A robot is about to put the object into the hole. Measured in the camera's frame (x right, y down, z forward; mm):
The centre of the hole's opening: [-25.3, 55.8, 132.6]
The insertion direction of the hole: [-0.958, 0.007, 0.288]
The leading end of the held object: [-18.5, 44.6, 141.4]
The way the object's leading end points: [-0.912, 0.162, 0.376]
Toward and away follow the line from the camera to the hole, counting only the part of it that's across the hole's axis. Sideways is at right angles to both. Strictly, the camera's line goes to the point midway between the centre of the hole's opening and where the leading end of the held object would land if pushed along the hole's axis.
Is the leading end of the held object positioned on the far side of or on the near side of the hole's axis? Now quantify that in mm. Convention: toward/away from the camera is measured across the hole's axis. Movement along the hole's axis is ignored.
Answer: 5 mm to the far side
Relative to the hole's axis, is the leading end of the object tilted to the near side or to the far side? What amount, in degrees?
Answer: 9 degrees to the far side
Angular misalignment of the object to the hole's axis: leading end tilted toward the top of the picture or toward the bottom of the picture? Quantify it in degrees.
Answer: 6 degrees down
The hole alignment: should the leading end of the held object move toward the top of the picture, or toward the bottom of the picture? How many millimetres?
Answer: 14 mm down
